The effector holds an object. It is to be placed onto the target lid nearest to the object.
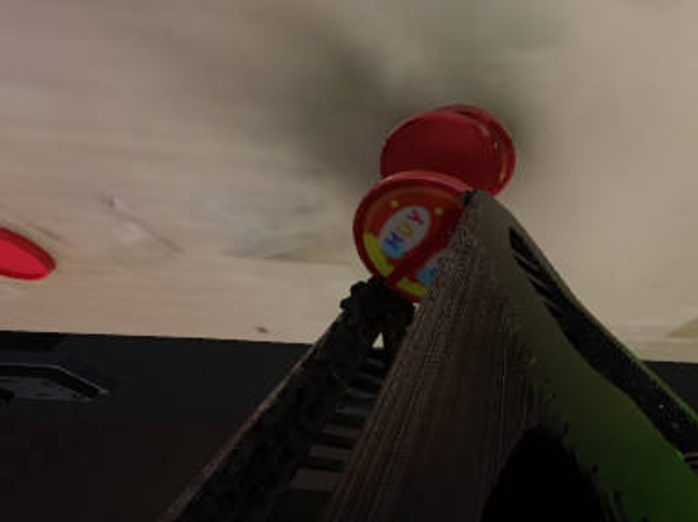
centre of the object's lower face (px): (429, 243)
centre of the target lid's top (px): (440, 174)
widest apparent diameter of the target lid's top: 121 px
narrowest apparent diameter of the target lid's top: 103 px
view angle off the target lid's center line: 34 deg
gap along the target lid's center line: 37.4 mm
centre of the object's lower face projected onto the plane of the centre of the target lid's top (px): (435, 178)
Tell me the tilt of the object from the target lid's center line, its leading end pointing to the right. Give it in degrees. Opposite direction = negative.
+13
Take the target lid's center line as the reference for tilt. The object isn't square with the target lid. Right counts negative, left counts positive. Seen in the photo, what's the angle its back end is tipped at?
13°
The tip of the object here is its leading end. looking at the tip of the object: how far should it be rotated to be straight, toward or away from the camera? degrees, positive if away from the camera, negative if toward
-11°
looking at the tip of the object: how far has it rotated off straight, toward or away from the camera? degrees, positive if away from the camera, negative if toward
+11°
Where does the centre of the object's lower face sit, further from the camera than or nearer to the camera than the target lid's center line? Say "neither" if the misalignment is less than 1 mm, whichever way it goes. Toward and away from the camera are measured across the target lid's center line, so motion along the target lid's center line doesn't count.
further
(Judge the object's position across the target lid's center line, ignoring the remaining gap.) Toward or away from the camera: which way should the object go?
Toward the camera
